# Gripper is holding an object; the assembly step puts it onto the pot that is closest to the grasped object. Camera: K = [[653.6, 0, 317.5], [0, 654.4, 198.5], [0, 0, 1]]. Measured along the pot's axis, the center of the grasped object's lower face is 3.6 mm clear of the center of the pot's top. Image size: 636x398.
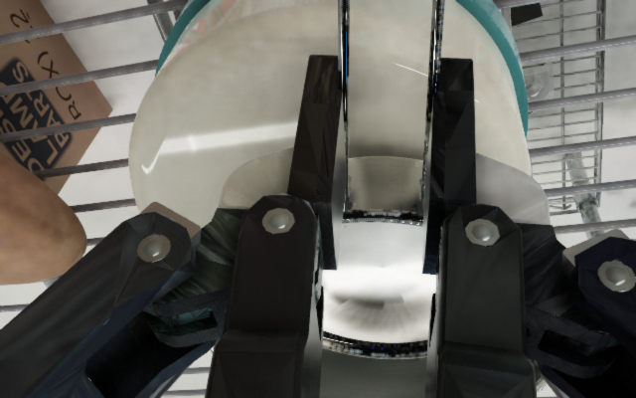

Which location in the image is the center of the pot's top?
[319, 216]
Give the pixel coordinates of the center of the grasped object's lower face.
[383, 264]
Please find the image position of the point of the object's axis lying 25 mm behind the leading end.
[379, 335]
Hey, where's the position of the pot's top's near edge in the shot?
[331, 46]
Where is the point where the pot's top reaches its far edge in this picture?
[310, 333]
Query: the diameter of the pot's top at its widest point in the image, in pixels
379 px
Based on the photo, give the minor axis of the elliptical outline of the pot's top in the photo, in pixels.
284 px
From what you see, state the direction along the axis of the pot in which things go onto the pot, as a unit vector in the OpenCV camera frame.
[0.12, -0.64, 0.75]
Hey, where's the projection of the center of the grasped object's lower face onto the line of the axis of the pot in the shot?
[317, 225]
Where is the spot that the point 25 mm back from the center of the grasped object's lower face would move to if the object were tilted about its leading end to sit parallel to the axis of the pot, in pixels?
[378, 331]
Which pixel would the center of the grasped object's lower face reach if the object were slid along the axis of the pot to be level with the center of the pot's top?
[383, 255]
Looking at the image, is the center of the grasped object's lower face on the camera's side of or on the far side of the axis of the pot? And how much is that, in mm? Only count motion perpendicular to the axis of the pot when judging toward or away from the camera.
far side, 12.7 mm
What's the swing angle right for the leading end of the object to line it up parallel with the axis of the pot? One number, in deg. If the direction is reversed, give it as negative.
1
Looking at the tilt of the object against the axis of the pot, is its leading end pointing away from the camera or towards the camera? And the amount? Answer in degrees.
towards, 4°
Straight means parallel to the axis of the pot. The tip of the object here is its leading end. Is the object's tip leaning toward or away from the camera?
It's leaning toward the camera.
